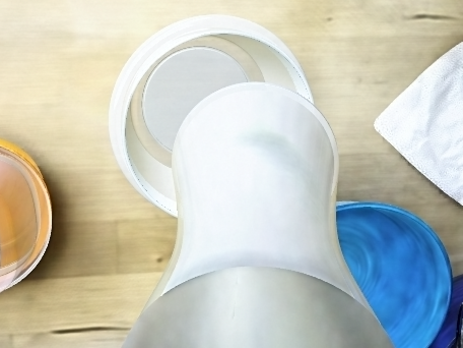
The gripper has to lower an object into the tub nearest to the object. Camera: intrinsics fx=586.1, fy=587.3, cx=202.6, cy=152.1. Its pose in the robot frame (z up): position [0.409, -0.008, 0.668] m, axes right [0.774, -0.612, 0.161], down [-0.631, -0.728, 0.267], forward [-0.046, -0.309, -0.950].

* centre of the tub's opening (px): x=222, y=132
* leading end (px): x=254, y=163
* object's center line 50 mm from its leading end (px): x=255, y=216
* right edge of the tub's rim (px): x=315, y=128
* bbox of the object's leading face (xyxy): [172, 81, 338, 239]
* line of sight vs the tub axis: 18 degrees
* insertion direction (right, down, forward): [-0.16, -0.27, 0.95]
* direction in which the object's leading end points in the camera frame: [0.08, -0.29, 0.95]
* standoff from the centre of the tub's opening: 35.3 mm
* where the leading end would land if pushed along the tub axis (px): x=234, y=140
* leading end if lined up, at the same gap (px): x=240, y=154
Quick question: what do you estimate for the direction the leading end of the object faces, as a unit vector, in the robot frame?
[0.20, -0.13, -0.97]
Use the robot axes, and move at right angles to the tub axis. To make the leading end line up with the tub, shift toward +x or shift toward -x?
-x
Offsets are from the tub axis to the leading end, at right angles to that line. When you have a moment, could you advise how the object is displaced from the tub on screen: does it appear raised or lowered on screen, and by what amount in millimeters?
Lowered, 3.7 mm
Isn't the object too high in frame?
No
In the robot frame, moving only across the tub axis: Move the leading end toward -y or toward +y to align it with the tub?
+y
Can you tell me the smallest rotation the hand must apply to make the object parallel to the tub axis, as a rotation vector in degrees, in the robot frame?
[8, 12, 0]
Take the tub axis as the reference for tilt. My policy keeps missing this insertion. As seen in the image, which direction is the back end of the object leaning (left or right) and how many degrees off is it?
Left, 14 degrees
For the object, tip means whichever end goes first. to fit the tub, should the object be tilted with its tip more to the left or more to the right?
left
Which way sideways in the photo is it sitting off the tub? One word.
right
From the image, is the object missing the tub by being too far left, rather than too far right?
No
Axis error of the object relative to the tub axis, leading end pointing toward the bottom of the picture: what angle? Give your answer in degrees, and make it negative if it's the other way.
-1
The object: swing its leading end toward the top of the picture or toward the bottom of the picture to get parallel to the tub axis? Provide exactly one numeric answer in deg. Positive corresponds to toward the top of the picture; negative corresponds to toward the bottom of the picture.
-1
